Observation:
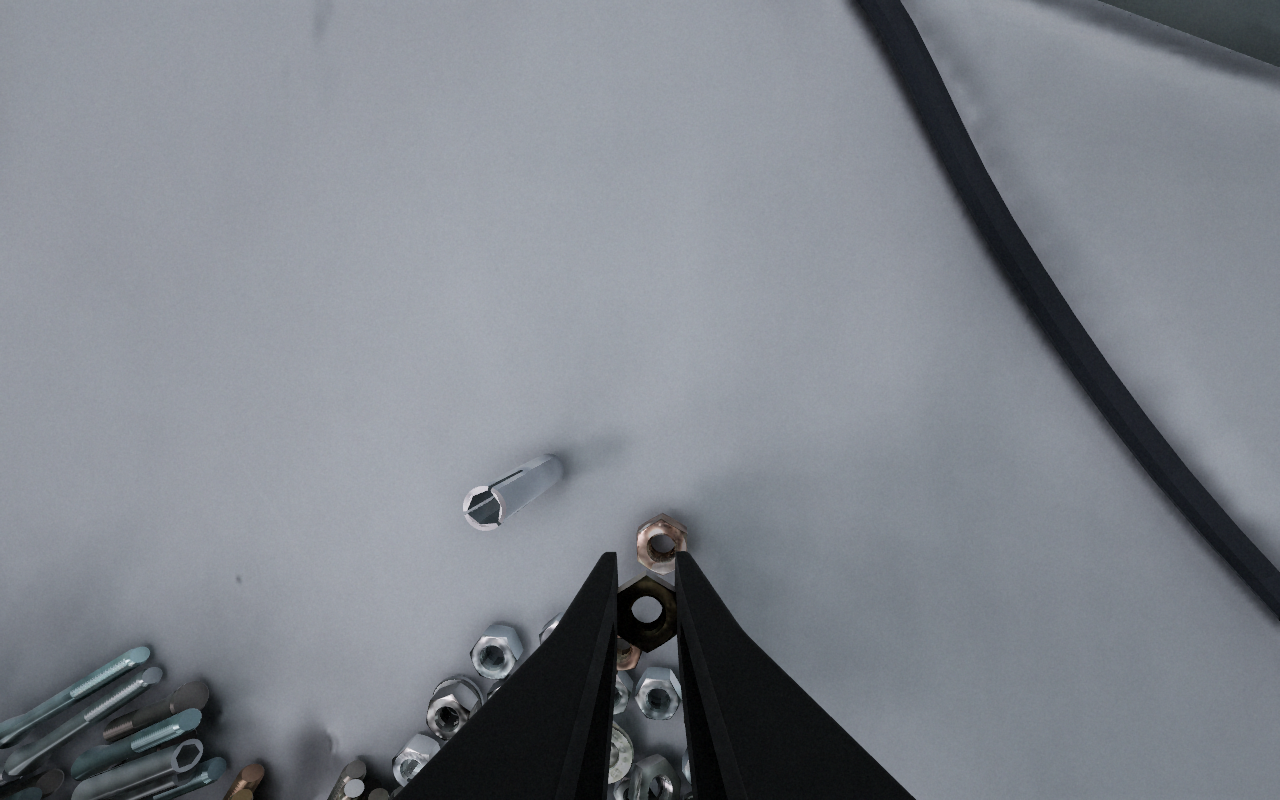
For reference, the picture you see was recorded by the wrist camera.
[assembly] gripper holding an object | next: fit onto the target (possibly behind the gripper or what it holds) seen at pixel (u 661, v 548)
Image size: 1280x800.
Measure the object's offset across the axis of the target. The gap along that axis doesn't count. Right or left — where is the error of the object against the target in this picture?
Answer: Left
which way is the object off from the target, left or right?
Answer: left
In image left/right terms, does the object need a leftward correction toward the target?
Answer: No
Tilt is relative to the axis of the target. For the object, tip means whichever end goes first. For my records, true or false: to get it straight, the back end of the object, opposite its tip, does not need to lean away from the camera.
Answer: False
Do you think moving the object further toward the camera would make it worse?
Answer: No
